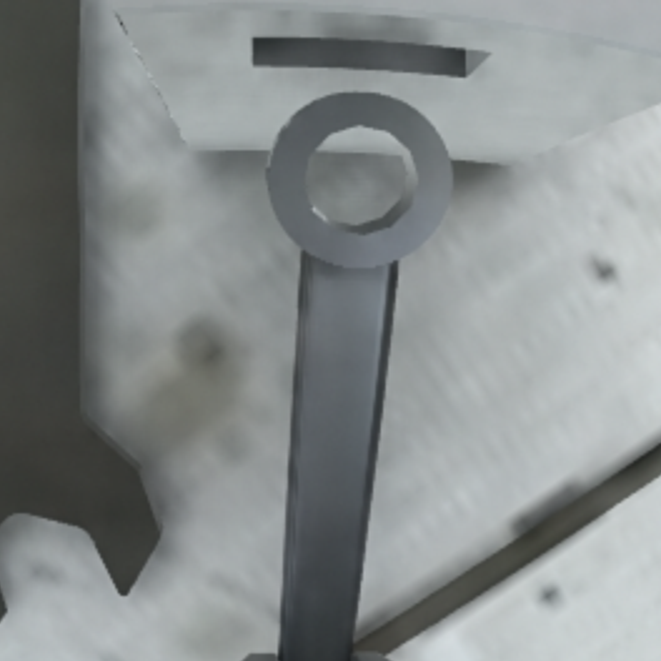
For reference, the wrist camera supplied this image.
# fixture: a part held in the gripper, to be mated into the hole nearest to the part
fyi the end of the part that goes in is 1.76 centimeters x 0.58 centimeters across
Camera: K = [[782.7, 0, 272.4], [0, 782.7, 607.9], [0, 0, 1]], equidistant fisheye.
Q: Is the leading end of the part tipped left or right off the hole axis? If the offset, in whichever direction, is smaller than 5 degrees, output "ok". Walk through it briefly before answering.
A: Leading end at [363, 91]
50 mm back along its center line: [332, 530]
If it were straight, that would be at [351, 580]
The difference has a component of 22.9 px left
At about 8.87 px/mm, that's 22.9 / 8.87 = 2.6 mm
Its tail end leans asin(2.6 / 50) = 3° that way, so its leading end points right
Answer: ok
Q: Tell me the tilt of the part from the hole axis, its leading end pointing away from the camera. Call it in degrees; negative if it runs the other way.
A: -14
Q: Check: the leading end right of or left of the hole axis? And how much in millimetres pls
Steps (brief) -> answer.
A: Leading end at [363, 91], hole at [367, 55]
Gap along the axis ≈ 3.9 mm
Pushed straight in, it lands at [363, 55]
Its miss has a component of 3.7 px left
Scale that way ≈ 10.5 px/mm
Offset = 3.7 / 10.5 = 0.4 mm
Answer: 0.4 mm left
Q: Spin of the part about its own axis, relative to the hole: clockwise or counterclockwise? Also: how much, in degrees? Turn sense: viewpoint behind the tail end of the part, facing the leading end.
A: 1 degree clockwise
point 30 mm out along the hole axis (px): [363, 351]
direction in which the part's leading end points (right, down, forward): [0.03, -0.79, -0.61]
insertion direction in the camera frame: [0.00, -0.92, -0.39]
